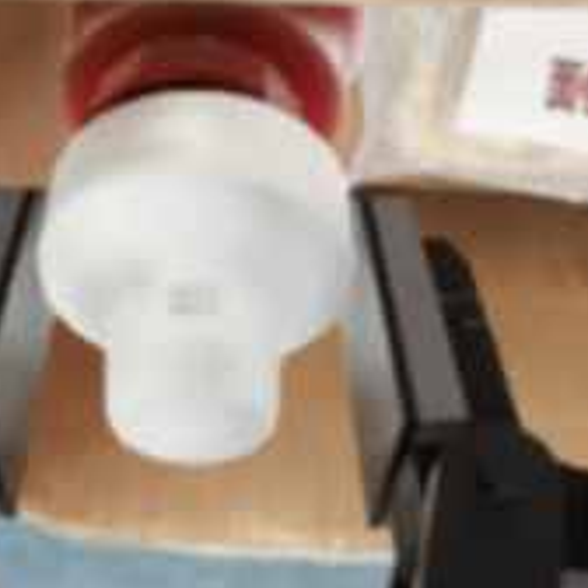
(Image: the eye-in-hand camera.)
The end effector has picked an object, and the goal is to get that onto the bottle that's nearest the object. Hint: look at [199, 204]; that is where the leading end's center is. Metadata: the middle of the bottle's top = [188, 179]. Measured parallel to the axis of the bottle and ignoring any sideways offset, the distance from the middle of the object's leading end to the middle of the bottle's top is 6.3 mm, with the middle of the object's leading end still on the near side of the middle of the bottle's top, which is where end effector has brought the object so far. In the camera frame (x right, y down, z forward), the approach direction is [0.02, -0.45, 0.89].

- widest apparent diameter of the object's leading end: 293 px
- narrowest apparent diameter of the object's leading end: 204 px
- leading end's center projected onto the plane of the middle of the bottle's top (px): [202, 181]
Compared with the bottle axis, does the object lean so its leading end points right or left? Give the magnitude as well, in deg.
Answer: 4 deg left
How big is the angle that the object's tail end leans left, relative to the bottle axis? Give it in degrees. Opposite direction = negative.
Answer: -4
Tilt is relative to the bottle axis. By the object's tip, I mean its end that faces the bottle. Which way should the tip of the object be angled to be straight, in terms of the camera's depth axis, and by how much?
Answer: Away from the camera, 13°
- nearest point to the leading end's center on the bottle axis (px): [184, 202]
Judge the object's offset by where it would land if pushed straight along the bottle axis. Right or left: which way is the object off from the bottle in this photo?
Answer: It's off to the right.
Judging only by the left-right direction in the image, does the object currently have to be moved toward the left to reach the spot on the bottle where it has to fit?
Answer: Yes
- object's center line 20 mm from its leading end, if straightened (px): [187, 293]
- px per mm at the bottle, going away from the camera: 5.8
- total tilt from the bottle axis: 14 deg
